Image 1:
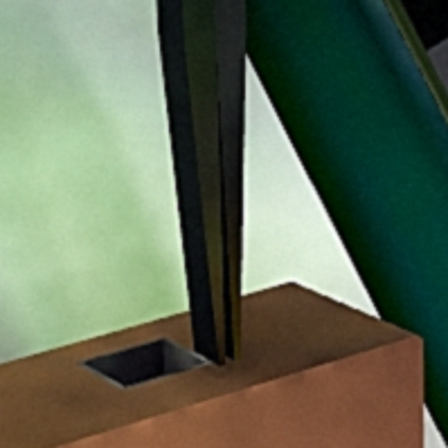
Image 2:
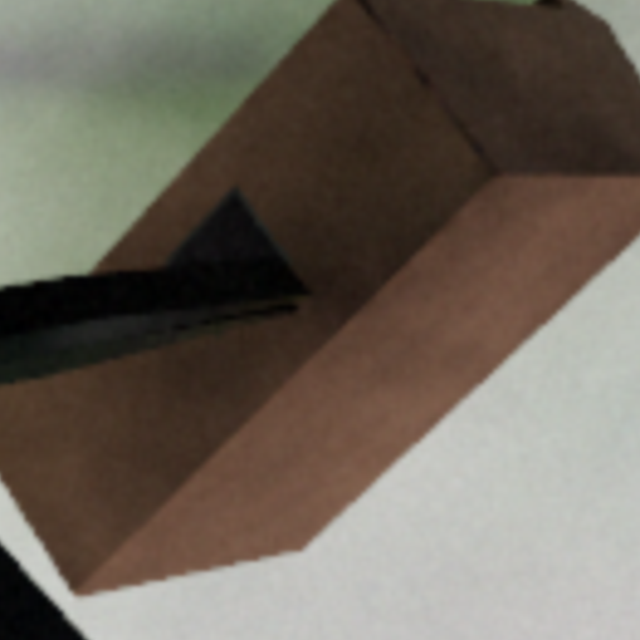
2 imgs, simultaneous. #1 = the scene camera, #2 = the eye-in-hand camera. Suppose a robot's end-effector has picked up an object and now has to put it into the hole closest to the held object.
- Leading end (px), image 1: (217, 355)
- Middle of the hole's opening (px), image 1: (144, 362)
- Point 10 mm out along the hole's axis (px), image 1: (138, 278)
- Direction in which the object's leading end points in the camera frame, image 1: [0.06, 0.88, 0.47]
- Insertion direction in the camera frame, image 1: [0.06, 0.91, 0.41]
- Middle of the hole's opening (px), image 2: (226, 261)
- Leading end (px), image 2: (288, 285)
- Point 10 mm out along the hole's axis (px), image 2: (167, 264)
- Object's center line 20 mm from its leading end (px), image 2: (170, 306)
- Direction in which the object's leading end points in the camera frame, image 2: [0.62, -0.12, 0.78]
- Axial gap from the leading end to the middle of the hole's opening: 1.7 mm
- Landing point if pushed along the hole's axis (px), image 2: (298, 284)
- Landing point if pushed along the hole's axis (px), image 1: (218, 369)
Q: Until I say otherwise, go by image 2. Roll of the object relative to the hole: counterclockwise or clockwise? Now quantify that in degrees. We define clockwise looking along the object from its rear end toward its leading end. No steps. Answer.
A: 1 degree counterclockwise
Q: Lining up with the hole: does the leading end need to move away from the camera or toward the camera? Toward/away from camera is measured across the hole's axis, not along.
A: Away
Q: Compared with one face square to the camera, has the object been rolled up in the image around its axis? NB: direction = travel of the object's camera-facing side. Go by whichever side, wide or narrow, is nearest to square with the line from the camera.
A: Yes
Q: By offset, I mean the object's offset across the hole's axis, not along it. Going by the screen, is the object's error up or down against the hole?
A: The error is down on the screen.
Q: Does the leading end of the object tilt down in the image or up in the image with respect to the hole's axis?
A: Up
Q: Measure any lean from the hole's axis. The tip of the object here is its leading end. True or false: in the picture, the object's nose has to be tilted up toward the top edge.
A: False
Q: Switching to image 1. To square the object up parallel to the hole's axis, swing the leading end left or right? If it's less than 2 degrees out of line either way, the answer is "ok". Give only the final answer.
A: ok
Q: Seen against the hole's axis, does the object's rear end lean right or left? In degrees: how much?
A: 0 degrees
